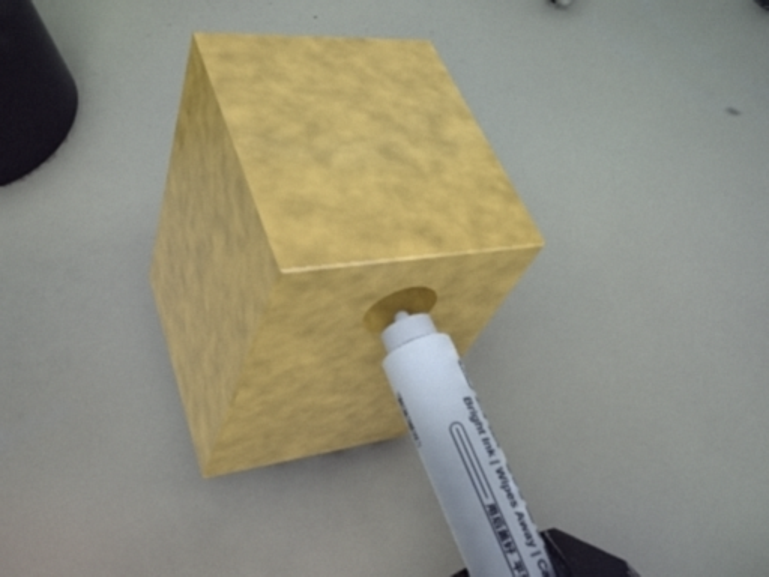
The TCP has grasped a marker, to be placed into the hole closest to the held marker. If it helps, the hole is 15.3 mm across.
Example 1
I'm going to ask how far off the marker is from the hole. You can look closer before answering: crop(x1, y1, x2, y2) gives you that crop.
crop(230, 140, 580, 490)
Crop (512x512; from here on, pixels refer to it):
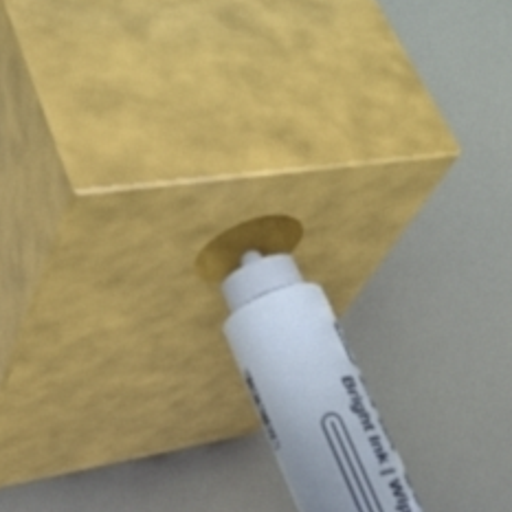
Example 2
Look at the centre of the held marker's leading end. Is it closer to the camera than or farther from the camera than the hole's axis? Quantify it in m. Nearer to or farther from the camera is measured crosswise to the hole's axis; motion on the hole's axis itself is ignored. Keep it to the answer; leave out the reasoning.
0.004 m closer
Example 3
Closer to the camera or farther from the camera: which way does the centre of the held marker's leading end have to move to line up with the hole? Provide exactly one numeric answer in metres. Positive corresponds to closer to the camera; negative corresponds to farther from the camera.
-0.004
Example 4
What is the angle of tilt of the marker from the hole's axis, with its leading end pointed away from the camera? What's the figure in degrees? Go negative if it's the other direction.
-7
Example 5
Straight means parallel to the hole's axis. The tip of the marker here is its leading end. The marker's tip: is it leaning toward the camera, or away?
toward
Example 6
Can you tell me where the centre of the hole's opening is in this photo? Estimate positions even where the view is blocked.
(248, 249)
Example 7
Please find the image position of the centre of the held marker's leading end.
(247, 252)
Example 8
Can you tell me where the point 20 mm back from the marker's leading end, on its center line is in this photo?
(310, 394)
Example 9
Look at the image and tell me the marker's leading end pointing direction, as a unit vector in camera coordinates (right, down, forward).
[-0.37, -0.85, 0.37]
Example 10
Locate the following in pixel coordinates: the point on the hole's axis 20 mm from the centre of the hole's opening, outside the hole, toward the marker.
(307, 382)
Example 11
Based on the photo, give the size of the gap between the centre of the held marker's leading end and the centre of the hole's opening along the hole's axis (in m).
0.002
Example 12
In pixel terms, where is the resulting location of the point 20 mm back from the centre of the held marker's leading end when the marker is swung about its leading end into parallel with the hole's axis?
(307, 388)
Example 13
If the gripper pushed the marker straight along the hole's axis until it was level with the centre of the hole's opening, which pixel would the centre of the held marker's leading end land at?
(241, 236)
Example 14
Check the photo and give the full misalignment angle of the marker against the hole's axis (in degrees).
7
